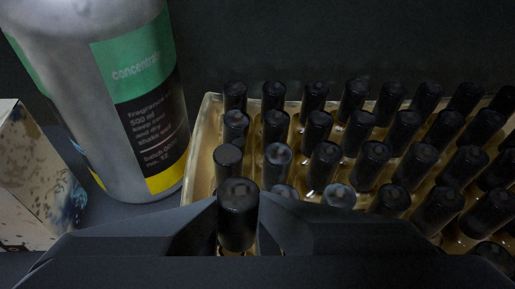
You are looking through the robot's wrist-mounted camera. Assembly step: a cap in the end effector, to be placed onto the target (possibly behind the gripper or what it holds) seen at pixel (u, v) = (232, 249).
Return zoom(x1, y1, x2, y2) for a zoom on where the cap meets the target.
zoom(160, 169, 280, 289)
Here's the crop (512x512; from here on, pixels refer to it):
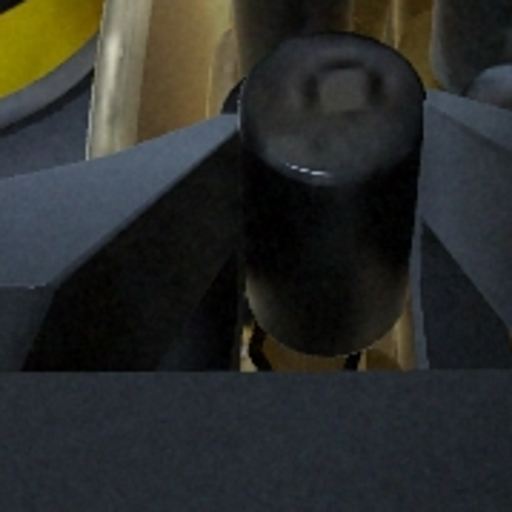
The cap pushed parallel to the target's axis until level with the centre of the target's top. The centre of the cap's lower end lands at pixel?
(329, 313)
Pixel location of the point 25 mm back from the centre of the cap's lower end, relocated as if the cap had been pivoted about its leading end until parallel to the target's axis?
(325, 157)
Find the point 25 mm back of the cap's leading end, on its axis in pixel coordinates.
(332, 131)
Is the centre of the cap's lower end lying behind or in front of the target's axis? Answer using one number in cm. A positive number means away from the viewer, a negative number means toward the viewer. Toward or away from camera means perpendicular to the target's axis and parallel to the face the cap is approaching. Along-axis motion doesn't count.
0.3
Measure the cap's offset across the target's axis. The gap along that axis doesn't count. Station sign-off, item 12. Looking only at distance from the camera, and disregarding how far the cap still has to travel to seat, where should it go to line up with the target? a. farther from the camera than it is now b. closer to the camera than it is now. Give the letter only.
b
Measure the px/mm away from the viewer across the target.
9.8
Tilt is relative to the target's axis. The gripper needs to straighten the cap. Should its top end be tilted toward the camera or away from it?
toward
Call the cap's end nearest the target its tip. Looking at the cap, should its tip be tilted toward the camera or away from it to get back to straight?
away
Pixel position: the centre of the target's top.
(306, 342)
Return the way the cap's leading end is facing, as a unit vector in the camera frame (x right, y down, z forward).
[-0.06, 0.72, 0.69]
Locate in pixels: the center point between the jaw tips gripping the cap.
(328, 168)
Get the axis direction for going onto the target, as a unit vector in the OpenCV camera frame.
[-0.04, 0.65, 0.76]
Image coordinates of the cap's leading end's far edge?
(324, 215)
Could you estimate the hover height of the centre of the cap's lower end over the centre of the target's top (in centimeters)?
0.7 cm
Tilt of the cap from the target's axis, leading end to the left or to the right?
left
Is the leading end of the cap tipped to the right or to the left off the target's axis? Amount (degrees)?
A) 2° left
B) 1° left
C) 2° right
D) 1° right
A
